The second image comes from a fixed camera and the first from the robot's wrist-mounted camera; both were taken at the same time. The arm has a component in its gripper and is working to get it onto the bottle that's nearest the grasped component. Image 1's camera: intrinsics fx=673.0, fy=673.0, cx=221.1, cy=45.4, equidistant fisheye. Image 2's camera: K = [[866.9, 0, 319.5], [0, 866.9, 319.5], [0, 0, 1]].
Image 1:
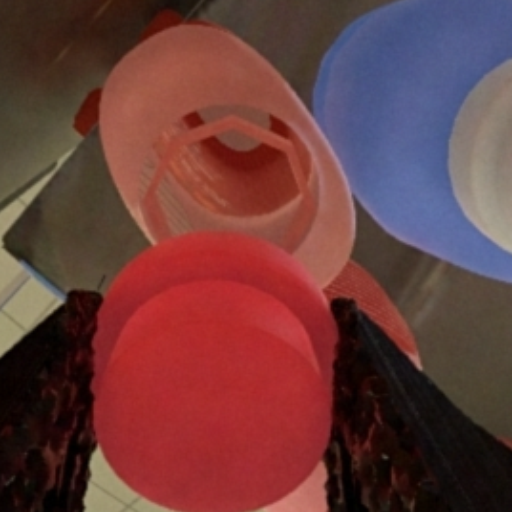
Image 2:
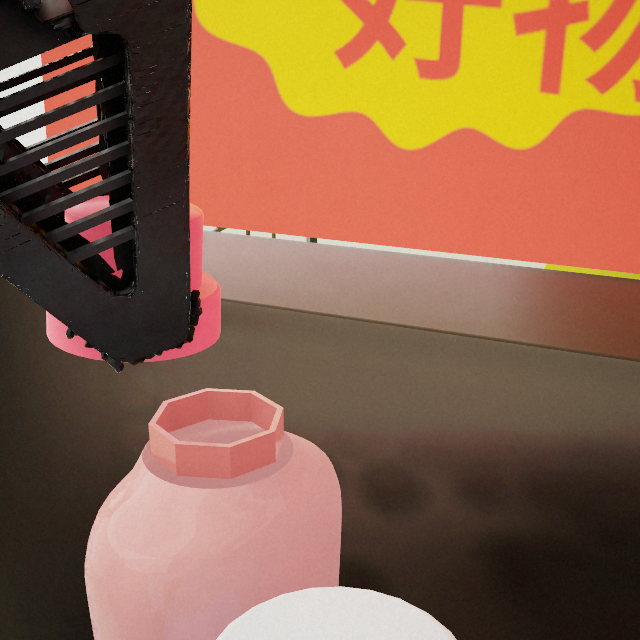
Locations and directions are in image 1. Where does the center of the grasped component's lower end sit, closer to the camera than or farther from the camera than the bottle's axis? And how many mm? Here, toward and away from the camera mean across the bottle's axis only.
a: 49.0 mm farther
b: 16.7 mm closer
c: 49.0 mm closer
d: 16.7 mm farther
d

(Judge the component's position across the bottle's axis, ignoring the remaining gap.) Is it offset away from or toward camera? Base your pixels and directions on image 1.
Away

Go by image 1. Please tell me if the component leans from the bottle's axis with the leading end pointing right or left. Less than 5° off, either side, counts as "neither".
neither

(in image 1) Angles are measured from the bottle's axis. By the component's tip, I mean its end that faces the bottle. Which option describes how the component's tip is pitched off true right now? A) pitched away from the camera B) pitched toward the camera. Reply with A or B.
A

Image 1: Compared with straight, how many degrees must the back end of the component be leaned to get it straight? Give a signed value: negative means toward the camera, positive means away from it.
+4°
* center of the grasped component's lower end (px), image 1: (215, 344)
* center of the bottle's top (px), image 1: (229, 205)
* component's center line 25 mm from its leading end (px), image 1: (212, 422)
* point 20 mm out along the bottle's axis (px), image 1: (229, 238)
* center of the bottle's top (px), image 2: (217, 415)
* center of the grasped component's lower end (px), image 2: (135, 330)
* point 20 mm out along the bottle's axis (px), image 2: (214, 333)
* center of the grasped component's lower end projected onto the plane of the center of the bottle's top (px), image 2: (142, 421)
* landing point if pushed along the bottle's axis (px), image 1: (217, 292)

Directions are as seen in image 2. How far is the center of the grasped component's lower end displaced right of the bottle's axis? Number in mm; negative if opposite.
-16.8

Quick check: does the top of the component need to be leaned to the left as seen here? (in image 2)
Yes.
